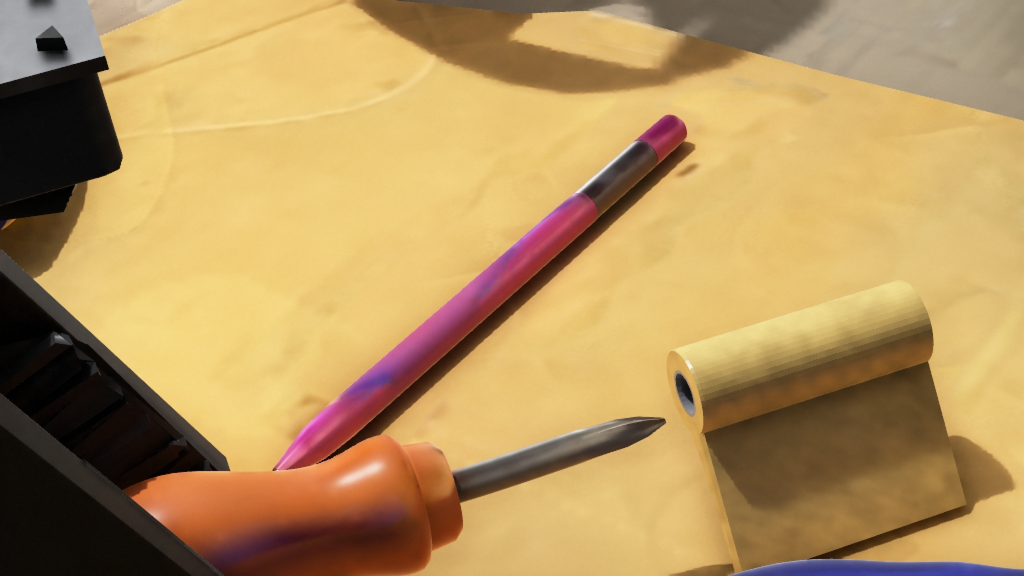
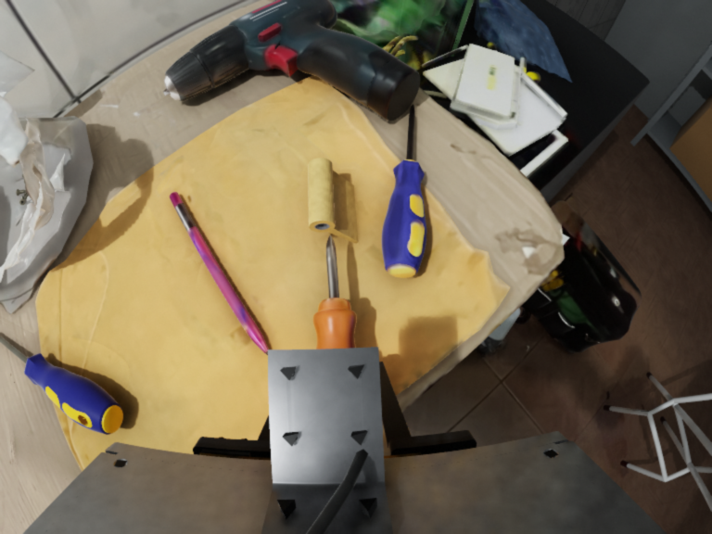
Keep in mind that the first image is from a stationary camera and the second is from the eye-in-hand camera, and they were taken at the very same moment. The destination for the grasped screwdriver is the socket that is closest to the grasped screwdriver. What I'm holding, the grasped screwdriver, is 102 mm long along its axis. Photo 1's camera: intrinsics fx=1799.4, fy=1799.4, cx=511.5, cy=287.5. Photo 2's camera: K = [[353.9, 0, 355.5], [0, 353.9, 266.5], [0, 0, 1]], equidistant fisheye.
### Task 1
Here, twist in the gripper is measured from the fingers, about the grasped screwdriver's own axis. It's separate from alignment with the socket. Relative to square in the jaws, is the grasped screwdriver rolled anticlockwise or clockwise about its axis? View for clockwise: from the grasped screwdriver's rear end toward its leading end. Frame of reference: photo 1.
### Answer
anticlockwise
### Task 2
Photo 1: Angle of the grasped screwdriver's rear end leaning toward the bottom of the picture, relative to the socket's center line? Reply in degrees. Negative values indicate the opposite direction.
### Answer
-1
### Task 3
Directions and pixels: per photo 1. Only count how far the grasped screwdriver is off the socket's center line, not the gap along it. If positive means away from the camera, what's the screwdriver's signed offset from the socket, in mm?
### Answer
-3.2 mm
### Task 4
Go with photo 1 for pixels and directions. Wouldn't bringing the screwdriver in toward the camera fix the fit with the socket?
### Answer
No
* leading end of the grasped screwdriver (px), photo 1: (664, 420)
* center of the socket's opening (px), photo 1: (684, 392)
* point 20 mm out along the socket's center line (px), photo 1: (579, 426)
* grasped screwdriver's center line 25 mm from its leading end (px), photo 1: (529, 461)
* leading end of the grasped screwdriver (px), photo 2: (330, 235)
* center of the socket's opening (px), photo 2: (322, 226)
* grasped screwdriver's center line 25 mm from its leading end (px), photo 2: (332, 276)
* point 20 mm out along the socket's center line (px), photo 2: (323, 258)
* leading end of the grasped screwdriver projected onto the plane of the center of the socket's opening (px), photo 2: (330, 226)
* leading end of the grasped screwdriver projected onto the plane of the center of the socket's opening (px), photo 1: (695, 410)
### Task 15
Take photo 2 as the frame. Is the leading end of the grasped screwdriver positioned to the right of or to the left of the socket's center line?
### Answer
right
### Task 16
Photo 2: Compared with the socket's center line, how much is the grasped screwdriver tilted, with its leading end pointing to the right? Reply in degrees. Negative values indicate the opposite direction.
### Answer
0
